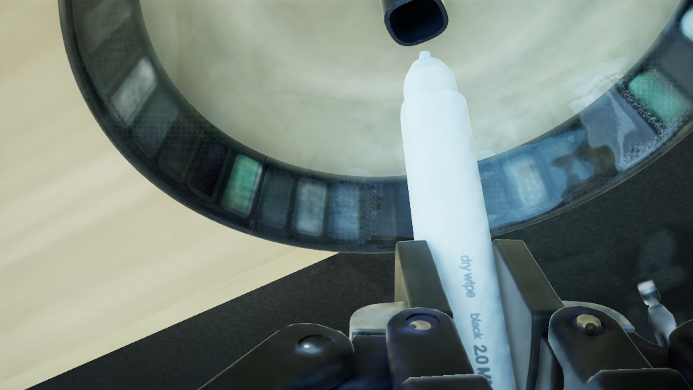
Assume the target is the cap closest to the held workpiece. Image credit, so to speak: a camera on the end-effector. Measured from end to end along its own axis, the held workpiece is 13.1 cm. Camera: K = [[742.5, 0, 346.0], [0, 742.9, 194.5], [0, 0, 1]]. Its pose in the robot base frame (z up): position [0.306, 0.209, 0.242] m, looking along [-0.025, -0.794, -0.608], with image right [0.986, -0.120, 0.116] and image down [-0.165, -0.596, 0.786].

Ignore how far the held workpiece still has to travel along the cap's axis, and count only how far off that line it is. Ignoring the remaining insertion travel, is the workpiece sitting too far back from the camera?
Yes.
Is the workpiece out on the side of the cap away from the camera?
Yes
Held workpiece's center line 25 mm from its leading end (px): (433, 113)
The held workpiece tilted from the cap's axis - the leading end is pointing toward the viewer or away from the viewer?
Away
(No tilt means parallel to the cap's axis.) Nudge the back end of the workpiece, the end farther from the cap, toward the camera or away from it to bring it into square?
Away from it
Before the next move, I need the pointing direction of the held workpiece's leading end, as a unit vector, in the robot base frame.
[0.08, -0.03, -1.00]
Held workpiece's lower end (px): (424, 53)
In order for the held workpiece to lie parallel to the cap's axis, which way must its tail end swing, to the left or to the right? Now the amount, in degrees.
4° right
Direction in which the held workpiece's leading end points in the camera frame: [-0.03, -0.78, 0.62]
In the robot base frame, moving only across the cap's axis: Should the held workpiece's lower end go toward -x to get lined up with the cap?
Yes
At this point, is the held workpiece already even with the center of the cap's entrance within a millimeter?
No
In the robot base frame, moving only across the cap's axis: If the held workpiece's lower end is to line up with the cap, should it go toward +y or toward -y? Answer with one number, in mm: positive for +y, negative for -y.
+8.3
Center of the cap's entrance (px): (416, 20)
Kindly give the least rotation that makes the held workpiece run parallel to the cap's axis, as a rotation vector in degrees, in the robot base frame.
[2, 5, 0]
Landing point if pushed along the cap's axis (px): (421, 41)
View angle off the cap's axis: 41°
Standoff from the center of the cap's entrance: 5.3 mm
